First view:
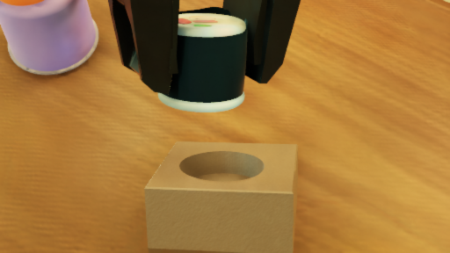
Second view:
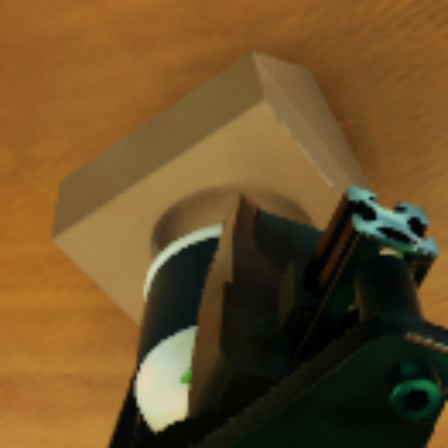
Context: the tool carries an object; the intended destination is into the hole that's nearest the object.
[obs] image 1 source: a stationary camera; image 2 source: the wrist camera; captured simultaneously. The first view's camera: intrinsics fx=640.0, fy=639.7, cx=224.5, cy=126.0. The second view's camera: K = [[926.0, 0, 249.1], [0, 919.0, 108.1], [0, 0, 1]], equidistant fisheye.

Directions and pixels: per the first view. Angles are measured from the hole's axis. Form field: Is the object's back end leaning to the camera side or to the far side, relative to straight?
The back end leans 3° to the camera side.
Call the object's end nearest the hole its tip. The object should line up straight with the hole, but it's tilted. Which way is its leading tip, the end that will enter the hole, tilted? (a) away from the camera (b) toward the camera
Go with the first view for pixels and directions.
a
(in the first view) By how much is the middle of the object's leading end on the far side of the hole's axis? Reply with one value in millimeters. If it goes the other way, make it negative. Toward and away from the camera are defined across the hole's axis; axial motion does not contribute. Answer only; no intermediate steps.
-9.3
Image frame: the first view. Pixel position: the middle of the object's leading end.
(201, 99)
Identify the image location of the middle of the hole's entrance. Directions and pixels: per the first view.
(222, 165)
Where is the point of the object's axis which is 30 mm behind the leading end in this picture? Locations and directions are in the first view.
(201, 19)
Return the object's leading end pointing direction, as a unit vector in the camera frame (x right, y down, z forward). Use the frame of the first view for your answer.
[-0.01, 0.94, 0.34]
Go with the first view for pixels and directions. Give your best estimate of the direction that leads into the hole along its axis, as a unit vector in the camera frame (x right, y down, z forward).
[0.02, 0.96, 0.28]
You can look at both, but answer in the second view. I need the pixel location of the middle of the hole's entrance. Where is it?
(234, 250)
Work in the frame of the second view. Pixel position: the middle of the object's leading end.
(241, 292)
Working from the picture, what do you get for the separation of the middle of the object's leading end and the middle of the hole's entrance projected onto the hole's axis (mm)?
29.8 mm
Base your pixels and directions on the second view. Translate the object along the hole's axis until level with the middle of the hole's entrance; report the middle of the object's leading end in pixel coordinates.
(228, 204)
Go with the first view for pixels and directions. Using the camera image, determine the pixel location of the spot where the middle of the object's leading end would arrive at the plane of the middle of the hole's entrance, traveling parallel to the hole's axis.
(203, 174)
